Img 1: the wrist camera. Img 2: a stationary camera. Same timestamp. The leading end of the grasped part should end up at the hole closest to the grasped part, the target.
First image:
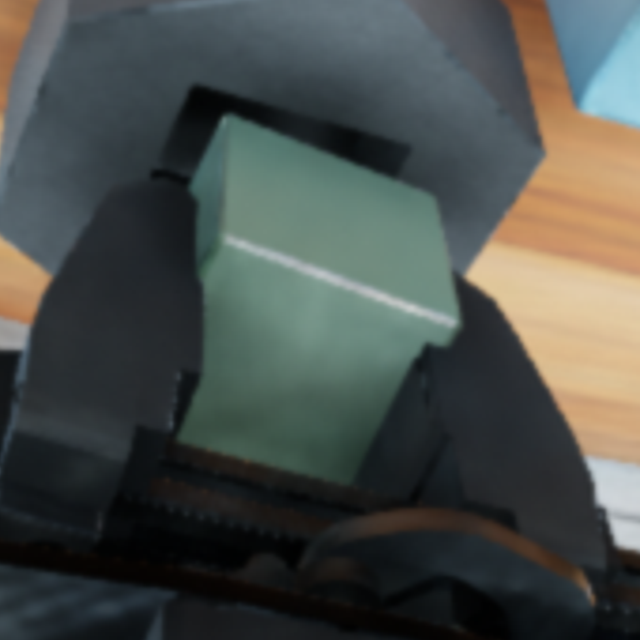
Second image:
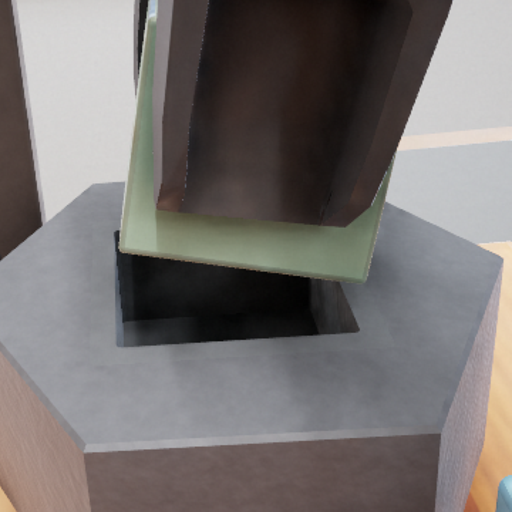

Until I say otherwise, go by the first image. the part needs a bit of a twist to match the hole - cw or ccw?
ccw
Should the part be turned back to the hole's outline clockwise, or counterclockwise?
counterclockwise
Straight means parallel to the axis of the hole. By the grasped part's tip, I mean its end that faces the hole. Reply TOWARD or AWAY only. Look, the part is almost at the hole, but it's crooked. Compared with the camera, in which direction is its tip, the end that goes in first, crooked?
AWAY
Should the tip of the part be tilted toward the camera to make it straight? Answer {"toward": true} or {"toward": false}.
{"toward": true}
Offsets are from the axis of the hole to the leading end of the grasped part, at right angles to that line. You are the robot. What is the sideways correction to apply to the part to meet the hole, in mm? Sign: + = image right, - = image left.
-2 mm
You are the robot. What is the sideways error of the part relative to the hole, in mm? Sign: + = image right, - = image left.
+2 mm
